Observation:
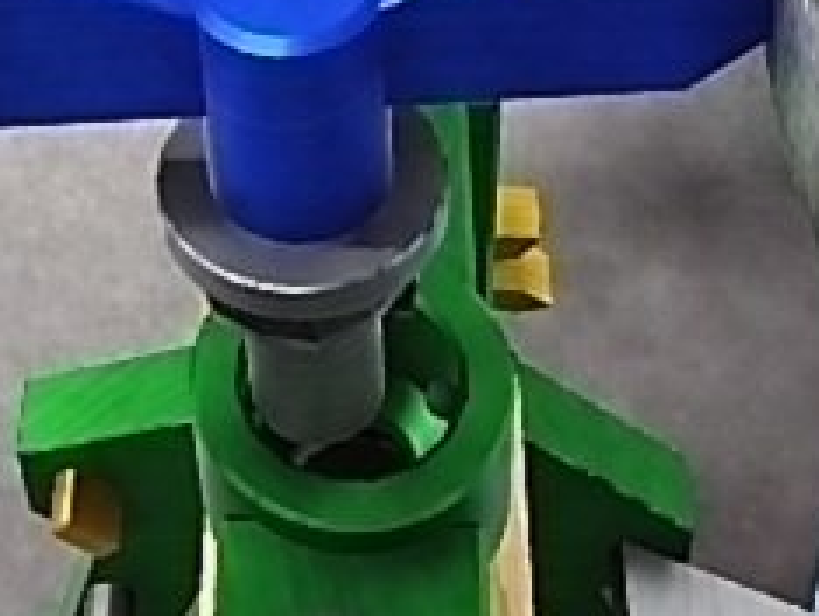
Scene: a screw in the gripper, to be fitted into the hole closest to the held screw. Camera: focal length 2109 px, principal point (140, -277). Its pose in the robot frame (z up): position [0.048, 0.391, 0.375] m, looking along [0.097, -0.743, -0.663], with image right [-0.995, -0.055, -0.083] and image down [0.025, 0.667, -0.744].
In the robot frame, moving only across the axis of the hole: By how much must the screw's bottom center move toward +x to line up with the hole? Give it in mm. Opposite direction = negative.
-2.9

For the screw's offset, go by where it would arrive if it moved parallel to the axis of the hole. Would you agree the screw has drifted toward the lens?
Yes

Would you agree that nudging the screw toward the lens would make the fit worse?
Yes
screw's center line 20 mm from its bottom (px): (307, 253)
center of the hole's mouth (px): (350, 374)
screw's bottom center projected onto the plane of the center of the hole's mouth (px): (318, 405)

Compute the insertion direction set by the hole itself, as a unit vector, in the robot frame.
[0.00, 0.00, -1.00]

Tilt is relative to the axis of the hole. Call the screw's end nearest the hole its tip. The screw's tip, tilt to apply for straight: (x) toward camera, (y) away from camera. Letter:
y

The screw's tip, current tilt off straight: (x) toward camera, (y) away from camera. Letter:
x

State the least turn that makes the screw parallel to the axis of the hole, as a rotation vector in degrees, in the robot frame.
[-5, -1, 0]
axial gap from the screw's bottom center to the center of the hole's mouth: 1.3 mm
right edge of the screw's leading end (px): (385, 395)
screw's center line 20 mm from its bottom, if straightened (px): (312, 270)
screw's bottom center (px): (318, 397)

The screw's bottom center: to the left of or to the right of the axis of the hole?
left

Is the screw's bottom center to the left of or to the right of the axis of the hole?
left
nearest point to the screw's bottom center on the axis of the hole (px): (350, 366)
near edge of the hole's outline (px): (355, 477)
